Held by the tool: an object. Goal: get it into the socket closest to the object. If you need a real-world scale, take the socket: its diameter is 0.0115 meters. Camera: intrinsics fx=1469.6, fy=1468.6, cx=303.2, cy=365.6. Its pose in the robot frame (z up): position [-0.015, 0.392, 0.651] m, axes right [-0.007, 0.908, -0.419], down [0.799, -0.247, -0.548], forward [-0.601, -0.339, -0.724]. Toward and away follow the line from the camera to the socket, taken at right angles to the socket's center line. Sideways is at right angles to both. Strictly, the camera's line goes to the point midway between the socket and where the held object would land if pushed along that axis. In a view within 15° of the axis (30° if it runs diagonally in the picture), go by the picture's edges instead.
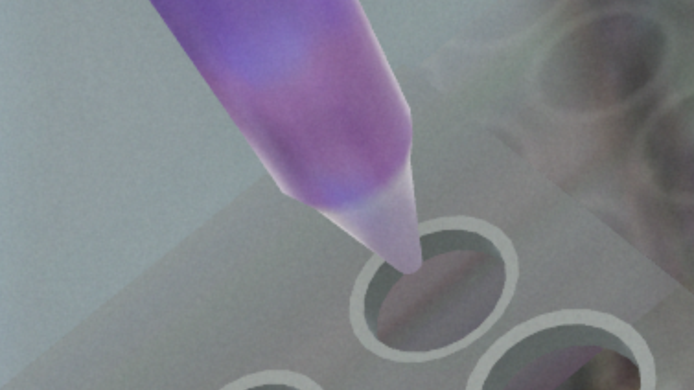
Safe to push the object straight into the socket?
Not yet. Swing the object's tail end 5 degrees farther from the camera, pivoting on its bottom. Then push it straight in.
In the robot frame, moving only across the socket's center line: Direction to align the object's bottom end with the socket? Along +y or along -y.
+y
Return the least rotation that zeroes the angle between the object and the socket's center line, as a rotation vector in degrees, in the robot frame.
[3, -5, 0]
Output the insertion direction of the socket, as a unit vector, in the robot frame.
[0.00, 0.00, -1.00]
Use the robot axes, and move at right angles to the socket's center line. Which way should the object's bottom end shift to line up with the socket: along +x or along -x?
+x
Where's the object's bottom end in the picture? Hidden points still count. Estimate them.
(414, 270)
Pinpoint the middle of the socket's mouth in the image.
(432, 287)
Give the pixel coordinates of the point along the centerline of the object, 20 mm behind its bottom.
(318, 105)
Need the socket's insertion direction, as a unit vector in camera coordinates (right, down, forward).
[0.42, 0.55, 0.72]
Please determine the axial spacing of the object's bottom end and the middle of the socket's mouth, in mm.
1 mm
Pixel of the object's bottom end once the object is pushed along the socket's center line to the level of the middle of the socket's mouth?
(419, 278)
